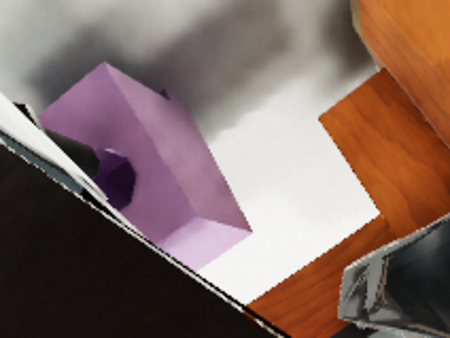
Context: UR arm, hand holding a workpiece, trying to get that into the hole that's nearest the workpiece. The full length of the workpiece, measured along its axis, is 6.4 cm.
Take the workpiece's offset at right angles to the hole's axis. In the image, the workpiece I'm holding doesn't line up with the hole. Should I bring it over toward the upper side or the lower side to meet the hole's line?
lower

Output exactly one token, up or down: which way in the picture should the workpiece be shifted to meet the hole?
down

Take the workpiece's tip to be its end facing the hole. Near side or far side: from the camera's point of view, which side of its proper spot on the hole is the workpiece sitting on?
Far side

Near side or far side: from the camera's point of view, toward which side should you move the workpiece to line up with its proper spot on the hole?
Near side
